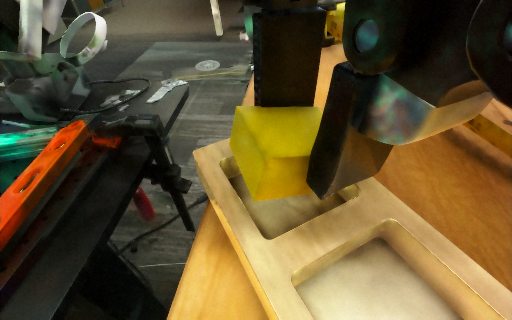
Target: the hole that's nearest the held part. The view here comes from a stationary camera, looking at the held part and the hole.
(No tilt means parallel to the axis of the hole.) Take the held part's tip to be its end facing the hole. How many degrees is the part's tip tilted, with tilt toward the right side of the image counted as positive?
-13°

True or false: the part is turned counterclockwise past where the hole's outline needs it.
False

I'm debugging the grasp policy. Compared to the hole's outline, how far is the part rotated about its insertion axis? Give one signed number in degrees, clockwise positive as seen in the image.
8°

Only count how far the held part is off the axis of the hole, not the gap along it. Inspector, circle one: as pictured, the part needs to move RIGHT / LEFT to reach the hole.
Right

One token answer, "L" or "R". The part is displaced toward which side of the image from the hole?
L

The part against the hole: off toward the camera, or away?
toward the camera

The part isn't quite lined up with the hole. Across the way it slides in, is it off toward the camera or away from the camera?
toward

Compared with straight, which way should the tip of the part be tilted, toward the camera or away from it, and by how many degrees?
Away from the camera, 8°

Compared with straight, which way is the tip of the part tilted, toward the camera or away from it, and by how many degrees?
Toward the camera, 8°

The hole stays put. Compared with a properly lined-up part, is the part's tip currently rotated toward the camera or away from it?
The tip is rotated 8° toward the camera.
